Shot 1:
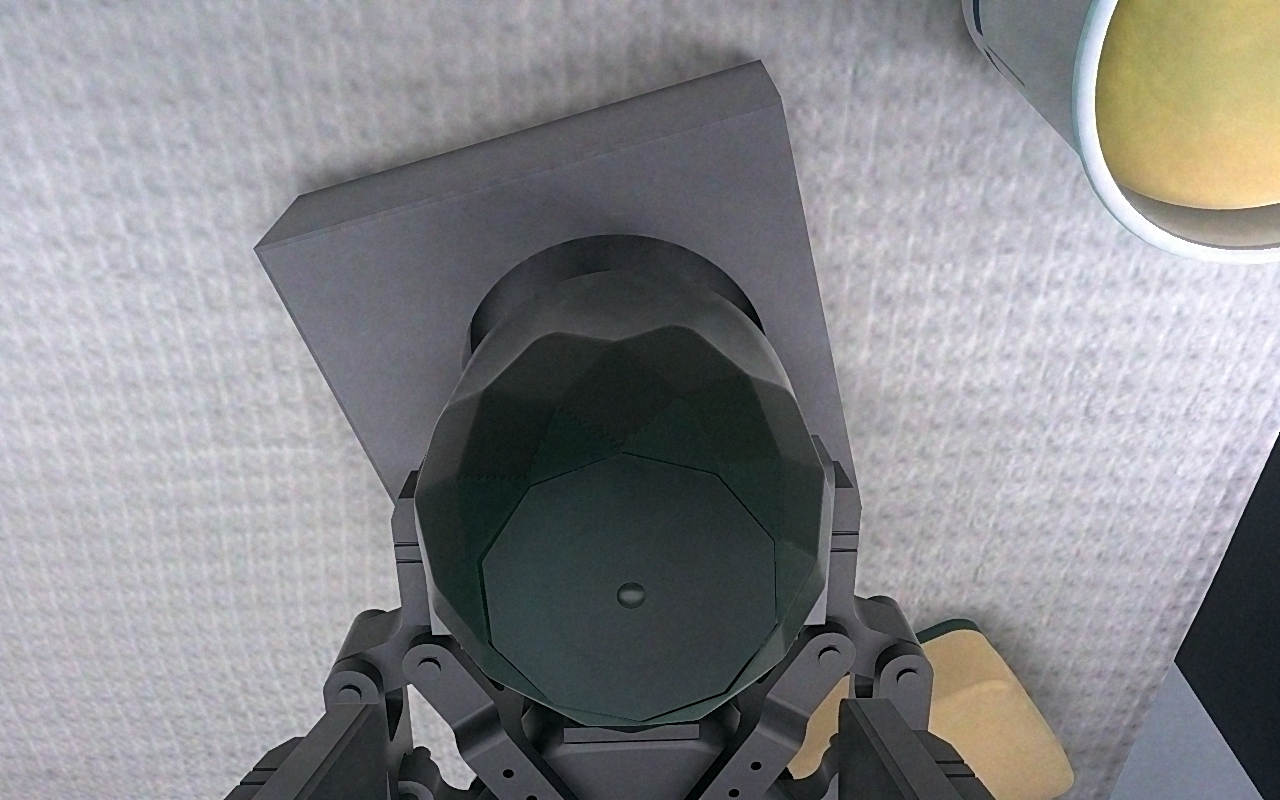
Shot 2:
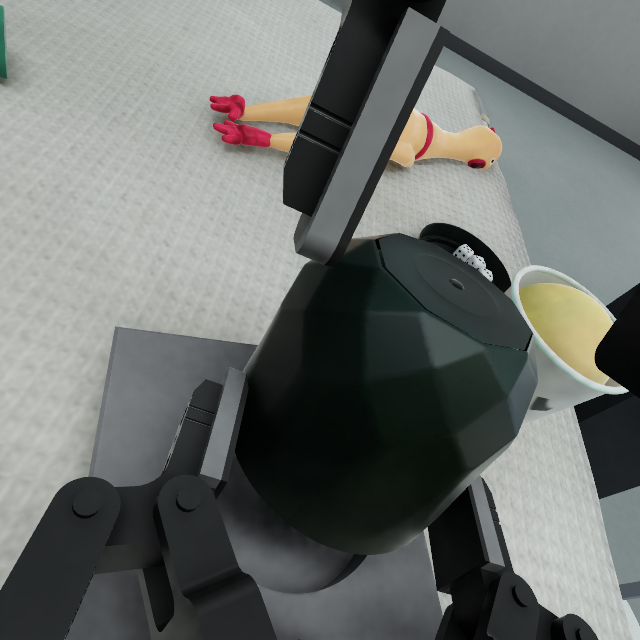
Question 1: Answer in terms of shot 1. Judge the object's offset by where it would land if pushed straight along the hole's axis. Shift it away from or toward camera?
Away
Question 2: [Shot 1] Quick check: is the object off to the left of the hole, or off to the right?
It's off to the right.
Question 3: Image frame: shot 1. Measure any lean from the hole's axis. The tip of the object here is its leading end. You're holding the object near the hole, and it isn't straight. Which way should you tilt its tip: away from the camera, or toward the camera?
toward
